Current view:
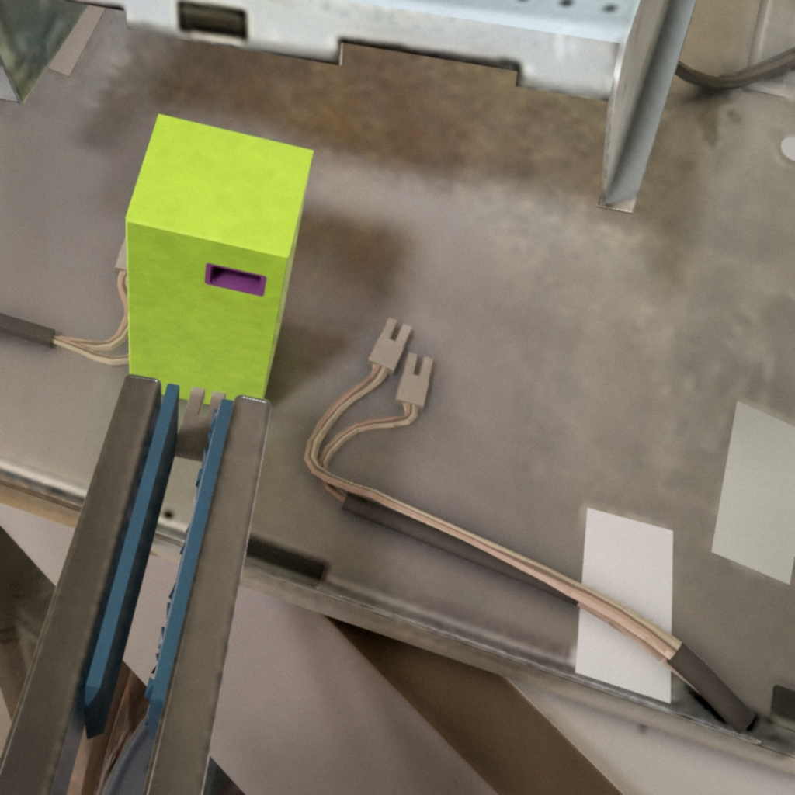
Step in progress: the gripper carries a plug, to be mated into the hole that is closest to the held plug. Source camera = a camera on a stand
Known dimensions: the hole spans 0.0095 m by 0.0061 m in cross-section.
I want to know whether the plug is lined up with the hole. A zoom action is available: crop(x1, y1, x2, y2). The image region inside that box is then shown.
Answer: crop(100, 220, 370, 490)
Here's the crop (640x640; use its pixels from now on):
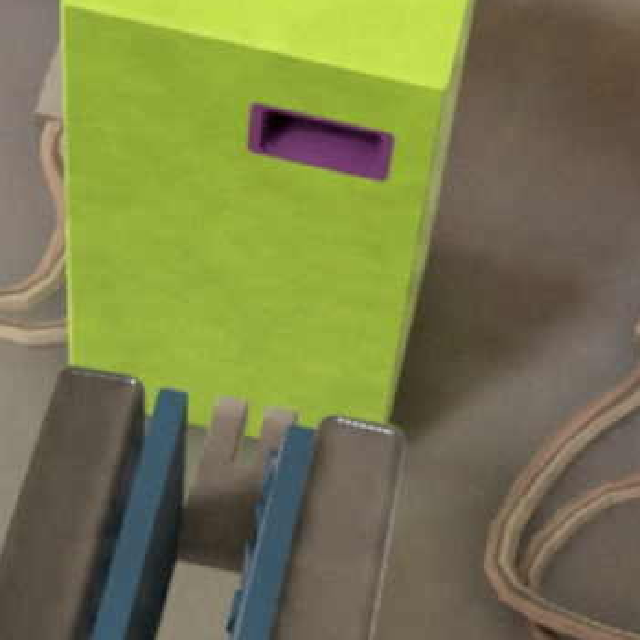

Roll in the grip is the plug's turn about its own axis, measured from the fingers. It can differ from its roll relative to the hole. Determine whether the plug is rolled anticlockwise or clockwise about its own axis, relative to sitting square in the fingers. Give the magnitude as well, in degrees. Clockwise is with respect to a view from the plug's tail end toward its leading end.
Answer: 0 deg

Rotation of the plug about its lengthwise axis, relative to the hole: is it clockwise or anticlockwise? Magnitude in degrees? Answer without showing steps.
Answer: anticlockwise, 1 deg

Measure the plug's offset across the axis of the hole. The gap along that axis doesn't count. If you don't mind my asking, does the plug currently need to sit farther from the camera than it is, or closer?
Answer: closer

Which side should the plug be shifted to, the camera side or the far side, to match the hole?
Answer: The camera side, 2.2 mm.
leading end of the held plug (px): (257,412)
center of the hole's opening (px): (320,142)
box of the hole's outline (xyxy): [259, 108, 382, 176]
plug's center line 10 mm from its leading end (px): (227,524)
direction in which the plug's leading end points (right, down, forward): [0.15, -0.84, 0.52]
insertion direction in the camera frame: [0.15, -0.86, 0.48]
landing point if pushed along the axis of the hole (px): (322,158)
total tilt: 3 deg
